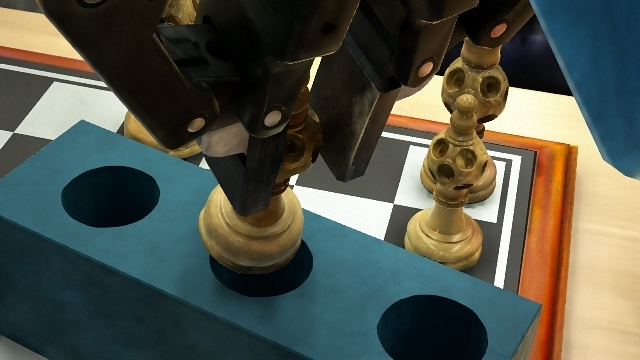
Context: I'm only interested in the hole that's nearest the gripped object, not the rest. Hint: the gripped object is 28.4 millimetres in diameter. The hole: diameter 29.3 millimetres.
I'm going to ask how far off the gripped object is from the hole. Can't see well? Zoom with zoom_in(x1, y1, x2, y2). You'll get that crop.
zoom_in(140, 120, 370, 350)
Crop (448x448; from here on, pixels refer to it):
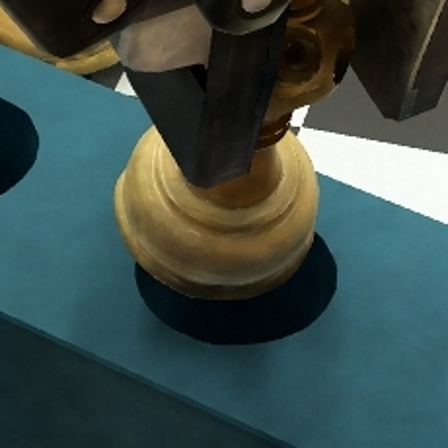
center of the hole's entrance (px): (236, 273)
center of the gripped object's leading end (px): (214, 216)
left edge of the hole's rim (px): (133, 272)
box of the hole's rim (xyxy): [134, 206, 337, 344]
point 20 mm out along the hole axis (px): (239, 167)
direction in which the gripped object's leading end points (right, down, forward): [-0.20, 0.58, 0.79]
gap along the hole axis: 0.013 m
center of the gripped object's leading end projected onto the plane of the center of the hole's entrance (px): (213, 282)
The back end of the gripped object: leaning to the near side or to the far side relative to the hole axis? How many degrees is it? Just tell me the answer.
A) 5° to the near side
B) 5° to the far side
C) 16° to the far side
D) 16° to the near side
D
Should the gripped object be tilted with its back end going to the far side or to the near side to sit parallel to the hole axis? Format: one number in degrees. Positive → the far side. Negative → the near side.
16
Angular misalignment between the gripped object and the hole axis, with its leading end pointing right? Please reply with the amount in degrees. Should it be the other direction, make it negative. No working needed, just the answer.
-8
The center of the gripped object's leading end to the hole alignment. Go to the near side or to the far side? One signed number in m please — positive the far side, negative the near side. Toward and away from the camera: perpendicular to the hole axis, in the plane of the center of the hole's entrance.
0.002
